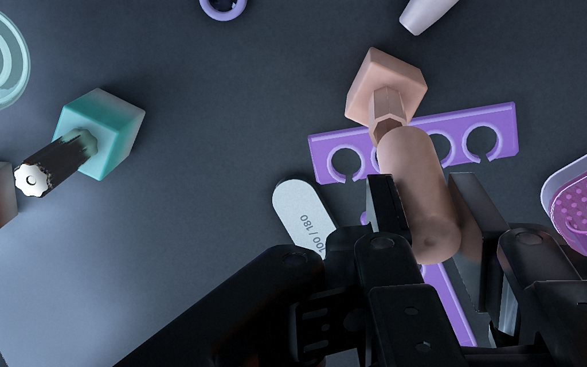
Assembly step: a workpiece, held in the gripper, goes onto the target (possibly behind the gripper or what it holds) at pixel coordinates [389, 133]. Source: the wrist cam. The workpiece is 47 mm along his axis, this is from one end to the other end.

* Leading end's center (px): [404, 151]
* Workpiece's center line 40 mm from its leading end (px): [426, 225]
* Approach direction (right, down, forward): [0.11, -0.36, 0.93]
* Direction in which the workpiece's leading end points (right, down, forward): [0.01, -0.53, 0.85]
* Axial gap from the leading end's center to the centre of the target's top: 14 mm
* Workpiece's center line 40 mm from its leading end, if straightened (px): [413, 199]
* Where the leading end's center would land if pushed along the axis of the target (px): [402, 138]
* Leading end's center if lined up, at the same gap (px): [390, 145]
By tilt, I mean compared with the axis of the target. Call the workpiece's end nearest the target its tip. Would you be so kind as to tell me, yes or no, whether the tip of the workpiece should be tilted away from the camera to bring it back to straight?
Yes
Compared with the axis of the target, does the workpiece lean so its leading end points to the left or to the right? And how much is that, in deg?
Left, 3°
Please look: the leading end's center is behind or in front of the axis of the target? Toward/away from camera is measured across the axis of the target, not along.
Behind
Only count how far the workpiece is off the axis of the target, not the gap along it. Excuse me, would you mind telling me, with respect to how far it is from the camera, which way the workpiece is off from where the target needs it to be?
Too far from the camera
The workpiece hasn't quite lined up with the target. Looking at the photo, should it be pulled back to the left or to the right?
It should be pulled back to the left.
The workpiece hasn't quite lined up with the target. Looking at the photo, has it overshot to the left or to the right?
It has overshot to the right.
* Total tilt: 12°
